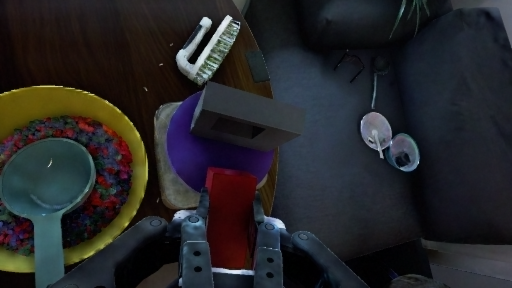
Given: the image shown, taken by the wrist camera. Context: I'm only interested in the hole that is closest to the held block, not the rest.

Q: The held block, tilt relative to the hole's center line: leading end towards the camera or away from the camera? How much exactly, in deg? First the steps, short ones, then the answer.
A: If it were straight, the held block would be seen about 81° from end-on
It's seen about 97° from end-on
Its rear end leans 97 - 81 = 16° away from the camera, so its leading end points towards the camera
So: towards, 16°
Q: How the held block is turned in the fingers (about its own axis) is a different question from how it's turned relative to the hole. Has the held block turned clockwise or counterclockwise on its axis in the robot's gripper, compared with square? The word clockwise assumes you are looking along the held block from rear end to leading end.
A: clockwise
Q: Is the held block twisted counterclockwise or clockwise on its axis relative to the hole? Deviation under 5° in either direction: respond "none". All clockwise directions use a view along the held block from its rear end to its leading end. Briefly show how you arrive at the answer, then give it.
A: Across its leading end, its midline runs from (210, 169) to (252, 174)
Matched to the hole, that would run from (210, 169) to (252, 174)
So it's rolled about 0°
So: none
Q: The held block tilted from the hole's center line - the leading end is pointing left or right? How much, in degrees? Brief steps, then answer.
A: Leading end at (231, 172)
50 mm back along its center line: (220, 244)
If it were straight, that would be at (218, 249)
The difference has a component of 1.8 px right
At about 1.53 px/mm, that's 1.8 / 1.53 = 1.2 mm
Its rear end leans asin(1.2 / 50) = 1° that way, so its leading end points left
So: left, 1°
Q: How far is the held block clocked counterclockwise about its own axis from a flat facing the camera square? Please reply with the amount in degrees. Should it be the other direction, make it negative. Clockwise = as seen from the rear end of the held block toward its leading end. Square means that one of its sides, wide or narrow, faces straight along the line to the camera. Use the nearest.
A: -13
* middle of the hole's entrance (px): (236, 129)
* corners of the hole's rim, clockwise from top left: (219, 116), (266, 129), (251, 139), (210, 129)
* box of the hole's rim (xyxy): [210, 116, 266, 139]
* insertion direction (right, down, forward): [0.15, -0.95, 0.26]
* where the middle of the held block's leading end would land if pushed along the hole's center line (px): (239, 129)
